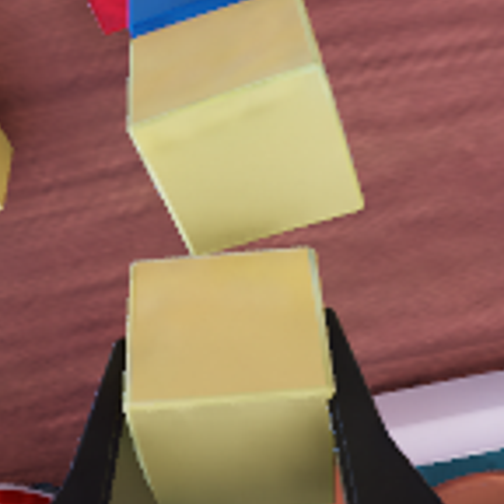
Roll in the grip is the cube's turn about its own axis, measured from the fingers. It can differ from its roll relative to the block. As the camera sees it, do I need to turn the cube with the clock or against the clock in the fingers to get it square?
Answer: against
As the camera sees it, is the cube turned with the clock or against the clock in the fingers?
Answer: with
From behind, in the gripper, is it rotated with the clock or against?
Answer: with
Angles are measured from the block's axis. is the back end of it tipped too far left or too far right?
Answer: left
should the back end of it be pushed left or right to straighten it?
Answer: right
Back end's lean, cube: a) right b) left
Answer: b
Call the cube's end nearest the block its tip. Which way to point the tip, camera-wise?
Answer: Away from the camera.
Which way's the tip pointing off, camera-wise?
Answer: Toward the camera.
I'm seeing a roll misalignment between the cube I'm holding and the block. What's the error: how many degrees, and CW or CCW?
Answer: 14° CW
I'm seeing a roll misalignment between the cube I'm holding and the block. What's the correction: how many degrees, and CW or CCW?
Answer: 14° CCW
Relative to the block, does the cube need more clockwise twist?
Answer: No.
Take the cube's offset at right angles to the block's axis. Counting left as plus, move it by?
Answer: -6.4 mm
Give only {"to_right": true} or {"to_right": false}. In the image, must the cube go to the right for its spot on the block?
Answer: {"to_right": true}
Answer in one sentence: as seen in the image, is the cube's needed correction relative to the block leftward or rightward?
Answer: Its needed correction is rightward.
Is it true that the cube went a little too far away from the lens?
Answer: Yes
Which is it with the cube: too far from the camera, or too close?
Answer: Too far from the camera, 23.0 mm.
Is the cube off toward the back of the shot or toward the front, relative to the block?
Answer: Toward the back
